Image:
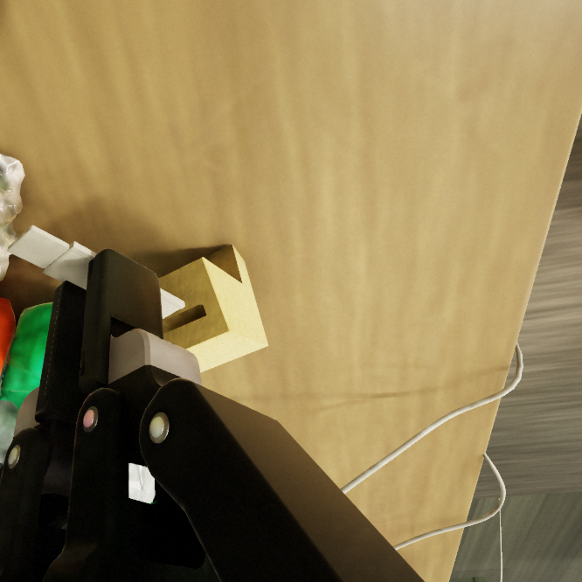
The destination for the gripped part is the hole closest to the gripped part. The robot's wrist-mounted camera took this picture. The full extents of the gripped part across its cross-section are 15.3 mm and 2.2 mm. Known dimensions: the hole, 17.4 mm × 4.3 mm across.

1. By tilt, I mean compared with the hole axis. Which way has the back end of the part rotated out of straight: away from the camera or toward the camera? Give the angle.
Away from the camera, 22°

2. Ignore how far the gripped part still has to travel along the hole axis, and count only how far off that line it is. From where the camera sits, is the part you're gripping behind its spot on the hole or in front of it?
Behind

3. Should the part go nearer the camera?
Yes

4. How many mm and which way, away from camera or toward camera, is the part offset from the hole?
1.6 mm away from the camera.

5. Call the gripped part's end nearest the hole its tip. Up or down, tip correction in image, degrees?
Up 6°
